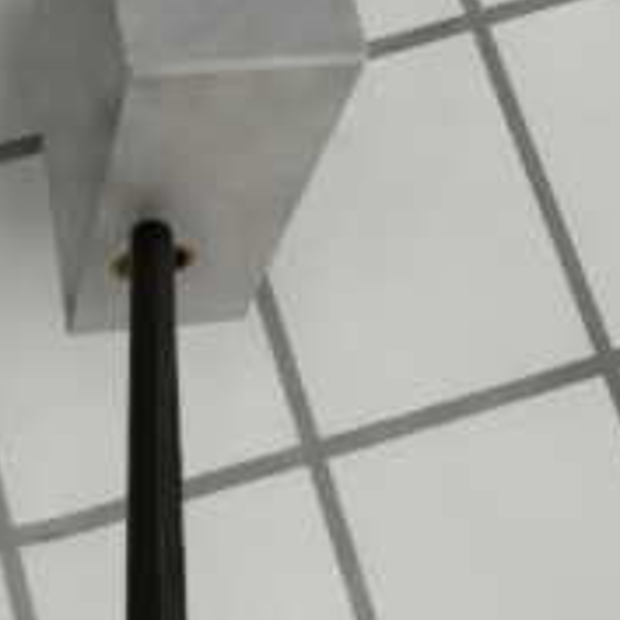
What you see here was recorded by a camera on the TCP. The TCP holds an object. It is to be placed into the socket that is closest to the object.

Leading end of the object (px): (151, 226)
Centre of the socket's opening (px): (153, 263)
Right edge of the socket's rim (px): (187, 257)
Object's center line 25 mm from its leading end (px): (154, 491)
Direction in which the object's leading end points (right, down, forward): [0.01, -0.79, 0.62]
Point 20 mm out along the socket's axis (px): (187, 463)
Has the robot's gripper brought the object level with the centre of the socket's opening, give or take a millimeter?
Yes
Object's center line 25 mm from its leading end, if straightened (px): (198, 494)
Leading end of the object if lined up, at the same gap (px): (153, 266)
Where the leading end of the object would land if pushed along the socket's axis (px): (150, 222)
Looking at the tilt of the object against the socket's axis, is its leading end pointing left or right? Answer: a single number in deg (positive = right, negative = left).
8
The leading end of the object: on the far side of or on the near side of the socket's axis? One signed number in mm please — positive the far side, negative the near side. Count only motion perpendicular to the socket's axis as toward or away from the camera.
-9.2
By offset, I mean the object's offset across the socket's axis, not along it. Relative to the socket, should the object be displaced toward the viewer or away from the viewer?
Away from the viewer
